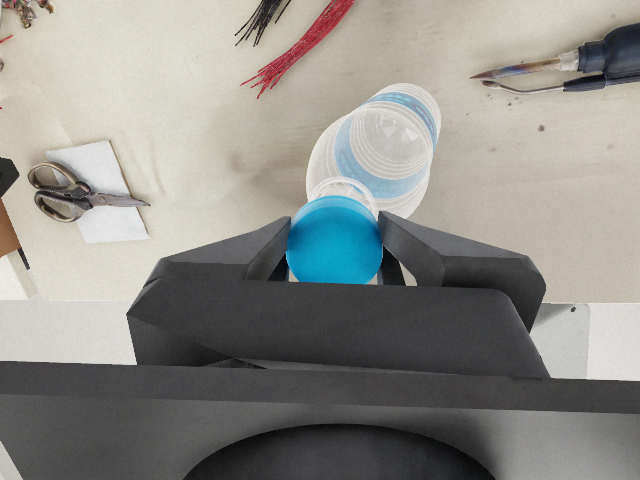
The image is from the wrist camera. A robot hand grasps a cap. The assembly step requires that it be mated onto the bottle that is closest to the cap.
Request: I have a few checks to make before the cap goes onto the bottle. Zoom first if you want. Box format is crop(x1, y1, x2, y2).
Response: crop(270, 140, 440, 310)
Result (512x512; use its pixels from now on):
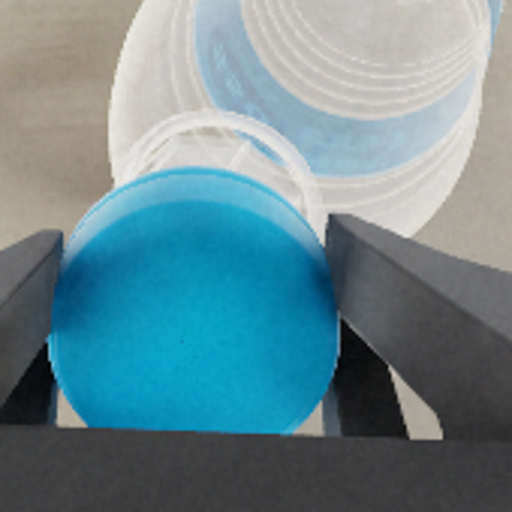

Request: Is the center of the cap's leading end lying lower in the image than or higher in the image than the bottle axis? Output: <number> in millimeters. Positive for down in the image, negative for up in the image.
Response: -3.8

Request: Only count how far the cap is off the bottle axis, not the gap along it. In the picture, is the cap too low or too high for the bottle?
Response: It's too high in the picture.

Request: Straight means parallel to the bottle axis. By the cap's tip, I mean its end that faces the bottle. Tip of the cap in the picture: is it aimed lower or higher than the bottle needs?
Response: lower

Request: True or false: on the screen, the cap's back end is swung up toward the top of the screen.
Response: True

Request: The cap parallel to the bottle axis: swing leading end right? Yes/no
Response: Yes

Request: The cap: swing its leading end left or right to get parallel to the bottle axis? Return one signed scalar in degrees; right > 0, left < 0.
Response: 15

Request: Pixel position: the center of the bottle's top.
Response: (192, 249)

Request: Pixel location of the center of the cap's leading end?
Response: (193, 297)

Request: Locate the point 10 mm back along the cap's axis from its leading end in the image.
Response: (193, 330)

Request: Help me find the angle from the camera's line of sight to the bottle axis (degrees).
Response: 27°

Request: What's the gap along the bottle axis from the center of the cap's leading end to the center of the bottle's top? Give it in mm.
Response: 22.0 mm

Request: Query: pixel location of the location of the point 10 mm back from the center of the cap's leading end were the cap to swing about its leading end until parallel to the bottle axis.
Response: (170, 334)

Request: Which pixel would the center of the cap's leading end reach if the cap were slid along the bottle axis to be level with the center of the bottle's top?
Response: (236, 228)

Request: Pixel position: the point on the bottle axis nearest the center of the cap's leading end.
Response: (145, 319)
